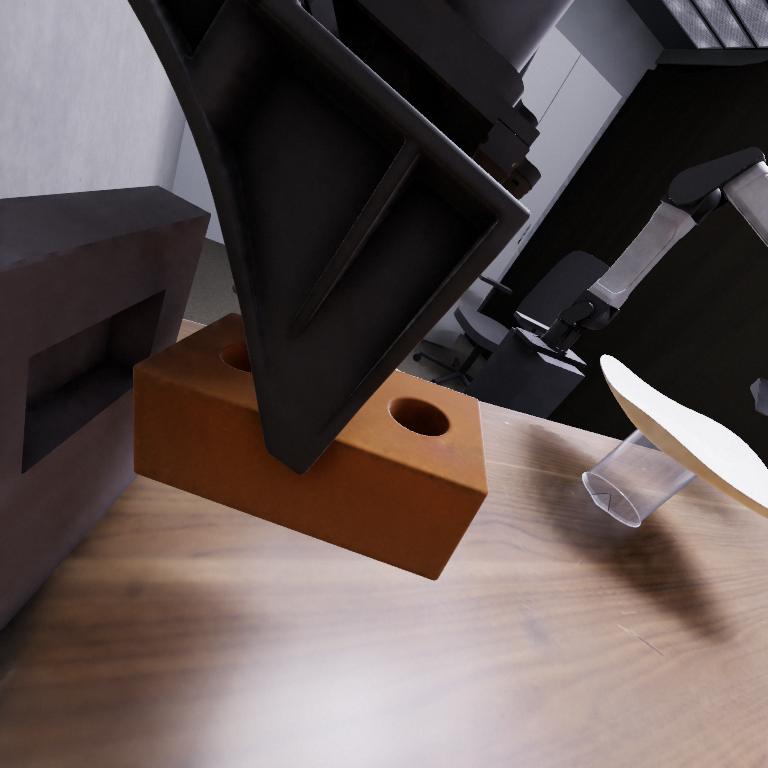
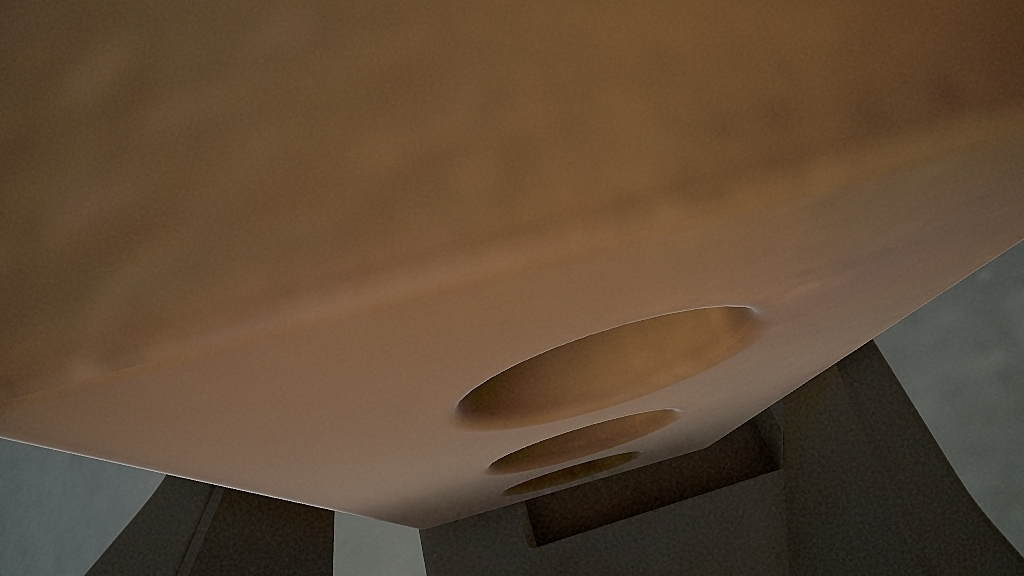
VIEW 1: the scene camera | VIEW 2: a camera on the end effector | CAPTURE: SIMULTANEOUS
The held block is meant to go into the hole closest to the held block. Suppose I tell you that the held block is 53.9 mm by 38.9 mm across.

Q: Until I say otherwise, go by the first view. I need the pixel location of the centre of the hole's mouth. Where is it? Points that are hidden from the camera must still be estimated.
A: x=102, y=370

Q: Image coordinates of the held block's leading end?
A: x=186, y=383

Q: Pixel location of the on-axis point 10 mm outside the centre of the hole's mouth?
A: x=135, y=384

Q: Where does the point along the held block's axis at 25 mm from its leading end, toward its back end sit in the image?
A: x=254, y=407

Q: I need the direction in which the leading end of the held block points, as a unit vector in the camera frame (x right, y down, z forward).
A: [-0.94, -0.33, 0.01]

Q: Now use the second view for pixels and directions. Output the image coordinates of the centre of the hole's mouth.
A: x=627, y=414

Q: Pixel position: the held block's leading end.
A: x=536, y=385

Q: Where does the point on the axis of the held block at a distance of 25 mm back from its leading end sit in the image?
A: x=535, y=346

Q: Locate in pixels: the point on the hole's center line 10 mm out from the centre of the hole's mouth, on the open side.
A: x=624, y=396

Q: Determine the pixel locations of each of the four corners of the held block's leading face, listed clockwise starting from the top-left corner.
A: x=378, y=328, x=637, y=258, x=709, y=447, x=419, y=531

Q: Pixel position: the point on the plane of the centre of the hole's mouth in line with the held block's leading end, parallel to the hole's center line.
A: x=551, y=419

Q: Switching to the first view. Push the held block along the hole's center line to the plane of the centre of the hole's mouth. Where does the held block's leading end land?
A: x=132, y=358

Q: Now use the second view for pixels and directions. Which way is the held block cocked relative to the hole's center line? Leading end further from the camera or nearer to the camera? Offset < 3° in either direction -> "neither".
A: Further

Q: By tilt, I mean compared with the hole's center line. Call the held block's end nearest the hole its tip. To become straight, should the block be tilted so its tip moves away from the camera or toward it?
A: It should be tilted so its tip moves toward the camera.

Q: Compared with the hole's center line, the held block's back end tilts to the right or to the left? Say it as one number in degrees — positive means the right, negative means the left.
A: 6.7

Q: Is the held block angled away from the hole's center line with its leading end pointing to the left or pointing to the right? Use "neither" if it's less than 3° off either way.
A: Left

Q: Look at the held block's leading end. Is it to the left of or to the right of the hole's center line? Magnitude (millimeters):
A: 15.7 mm left
